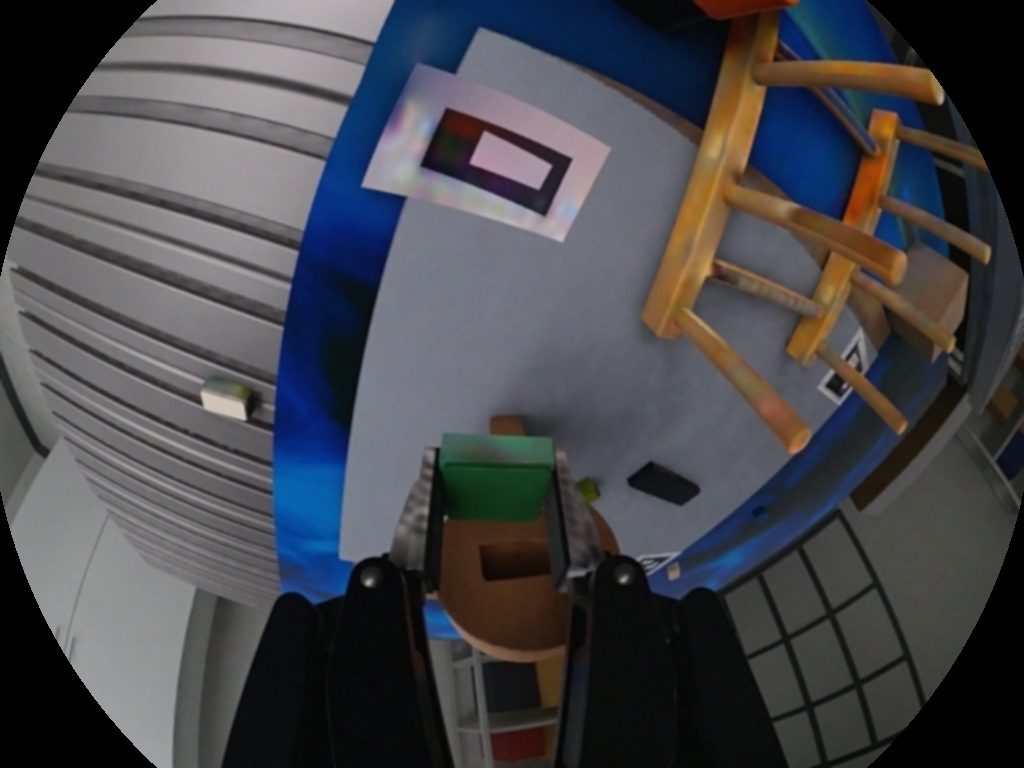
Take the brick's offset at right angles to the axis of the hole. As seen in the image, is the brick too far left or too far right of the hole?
Too far left

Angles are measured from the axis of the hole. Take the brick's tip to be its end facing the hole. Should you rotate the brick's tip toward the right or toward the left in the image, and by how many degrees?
Toward the right, 4°

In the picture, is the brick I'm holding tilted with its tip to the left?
Yes

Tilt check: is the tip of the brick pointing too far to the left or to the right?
left

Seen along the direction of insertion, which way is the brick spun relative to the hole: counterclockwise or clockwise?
It's spun clockwise.

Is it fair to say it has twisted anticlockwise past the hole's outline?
No

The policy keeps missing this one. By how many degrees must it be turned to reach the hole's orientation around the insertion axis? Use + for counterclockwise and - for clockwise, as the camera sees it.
6°

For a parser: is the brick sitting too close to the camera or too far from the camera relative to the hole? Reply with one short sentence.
It is too far from the camera.
